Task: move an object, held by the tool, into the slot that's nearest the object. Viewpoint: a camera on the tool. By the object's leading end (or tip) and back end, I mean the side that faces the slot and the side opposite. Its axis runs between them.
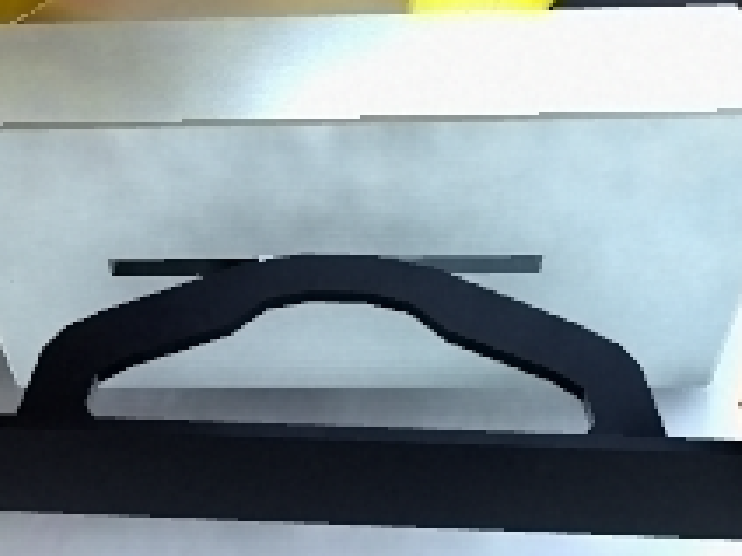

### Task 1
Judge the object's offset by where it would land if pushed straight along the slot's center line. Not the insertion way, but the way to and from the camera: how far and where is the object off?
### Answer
14.1 mm too close to the camera
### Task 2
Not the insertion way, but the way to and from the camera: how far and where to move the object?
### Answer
14.1 mm farther from the camera
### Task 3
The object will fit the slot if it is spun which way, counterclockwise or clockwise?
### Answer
counterclockwise
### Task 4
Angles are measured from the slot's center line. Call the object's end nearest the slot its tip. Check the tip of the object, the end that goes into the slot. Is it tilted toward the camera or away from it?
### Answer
Away from it
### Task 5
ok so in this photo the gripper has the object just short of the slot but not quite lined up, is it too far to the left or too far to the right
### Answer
too far to the right
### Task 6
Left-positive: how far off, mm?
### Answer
-1.8 mm
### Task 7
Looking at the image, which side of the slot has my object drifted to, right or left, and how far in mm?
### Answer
Right, 1.8 mm
